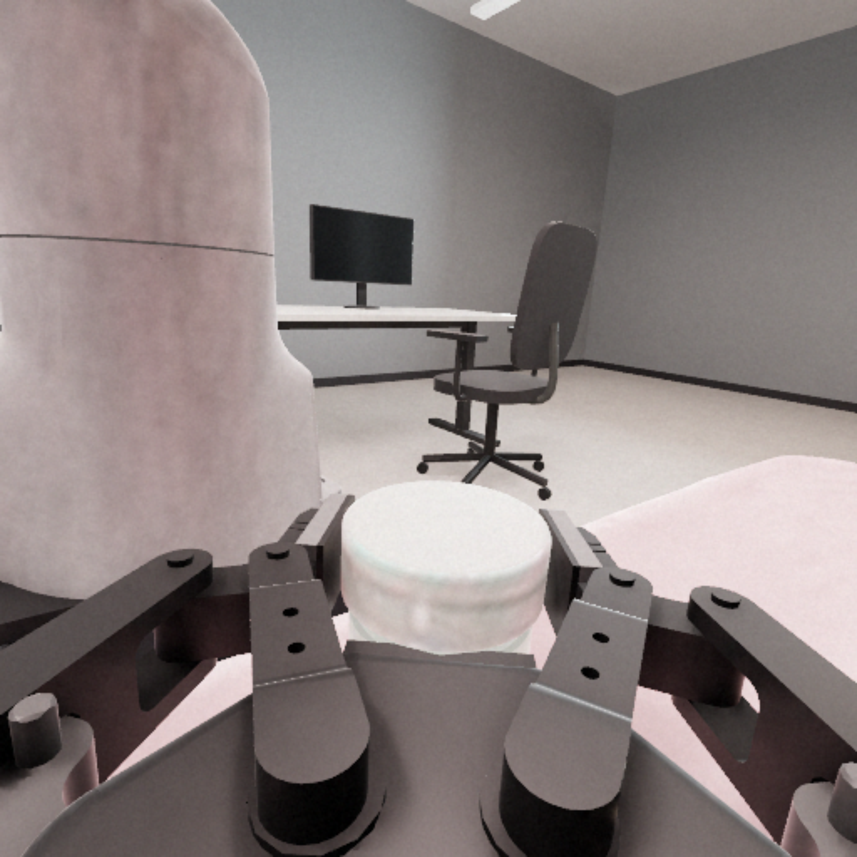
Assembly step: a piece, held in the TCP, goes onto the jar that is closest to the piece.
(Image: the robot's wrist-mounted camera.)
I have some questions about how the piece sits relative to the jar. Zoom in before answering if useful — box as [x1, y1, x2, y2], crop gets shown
[260, 440, 650, 830]
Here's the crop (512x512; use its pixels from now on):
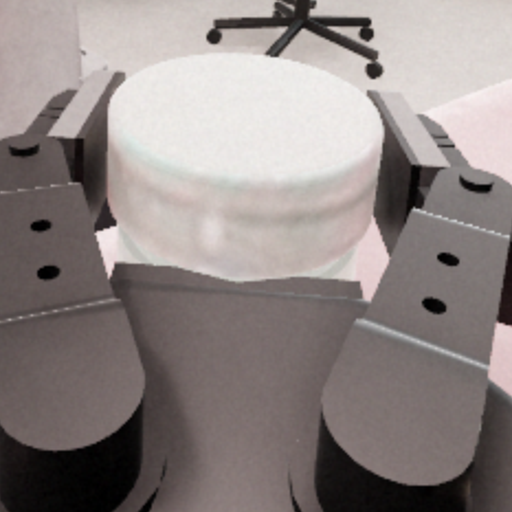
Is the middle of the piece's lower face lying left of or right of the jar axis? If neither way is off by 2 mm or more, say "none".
none
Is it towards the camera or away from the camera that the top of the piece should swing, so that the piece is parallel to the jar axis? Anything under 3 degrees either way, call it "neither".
neither
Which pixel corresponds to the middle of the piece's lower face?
(239, 188)
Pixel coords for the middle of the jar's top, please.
(238, 212)
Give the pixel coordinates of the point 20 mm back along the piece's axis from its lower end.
(245, 102)
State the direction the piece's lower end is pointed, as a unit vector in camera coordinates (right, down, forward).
[-0.06, 0.96, 0.28]
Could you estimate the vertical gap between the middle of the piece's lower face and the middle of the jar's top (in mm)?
5.5 mm
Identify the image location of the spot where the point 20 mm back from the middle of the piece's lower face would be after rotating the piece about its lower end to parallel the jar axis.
(244, 101)
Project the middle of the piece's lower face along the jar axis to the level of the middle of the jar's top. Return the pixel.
(238, 210)
